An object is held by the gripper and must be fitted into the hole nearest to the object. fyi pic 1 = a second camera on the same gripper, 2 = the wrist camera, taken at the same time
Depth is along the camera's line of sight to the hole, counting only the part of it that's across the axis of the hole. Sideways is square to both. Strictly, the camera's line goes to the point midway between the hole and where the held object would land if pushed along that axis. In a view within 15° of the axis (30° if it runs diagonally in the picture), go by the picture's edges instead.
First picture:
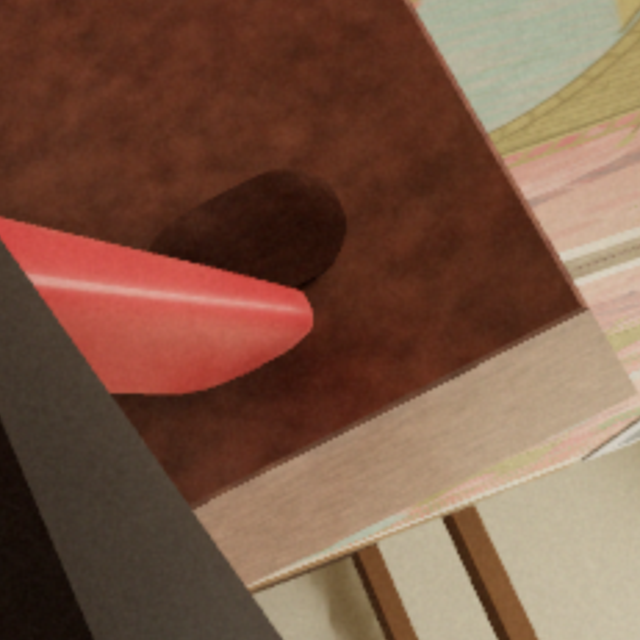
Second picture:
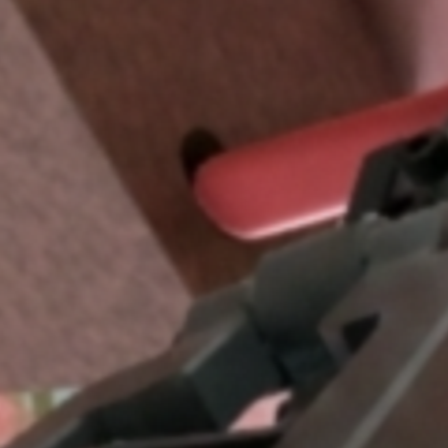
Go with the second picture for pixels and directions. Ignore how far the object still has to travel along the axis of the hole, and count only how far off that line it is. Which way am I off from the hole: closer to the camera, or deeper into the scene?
Closer to the camera.
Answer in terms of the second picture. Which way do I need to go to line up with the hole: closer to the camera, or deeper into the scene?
Deeper into the scene.
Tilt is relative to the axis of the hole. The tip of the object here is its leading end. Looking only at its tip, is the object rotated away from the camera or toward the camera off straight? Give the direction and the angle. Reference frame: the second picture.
Away from the camera, 5°
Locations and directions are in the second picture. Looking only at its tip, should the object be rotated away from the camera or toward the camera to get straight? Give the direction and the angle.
Toward the camera, 5°
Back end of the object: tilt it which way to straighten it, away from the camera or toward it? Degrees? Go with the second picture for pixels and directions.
Away from the camera, 5°
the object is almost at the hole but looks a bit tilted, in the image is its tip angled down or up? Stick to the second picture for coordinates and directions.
its tip is angled down.
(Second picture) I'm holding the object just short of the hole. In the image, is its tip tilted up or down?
Down
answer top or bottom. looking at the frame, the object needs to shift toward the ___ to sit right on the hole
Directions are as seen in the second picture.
top
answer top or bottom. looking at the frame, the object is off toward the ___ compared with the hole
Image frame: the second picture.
bottom
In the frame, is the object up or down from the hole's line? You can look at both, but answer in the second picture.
It's down from the line in the frame.
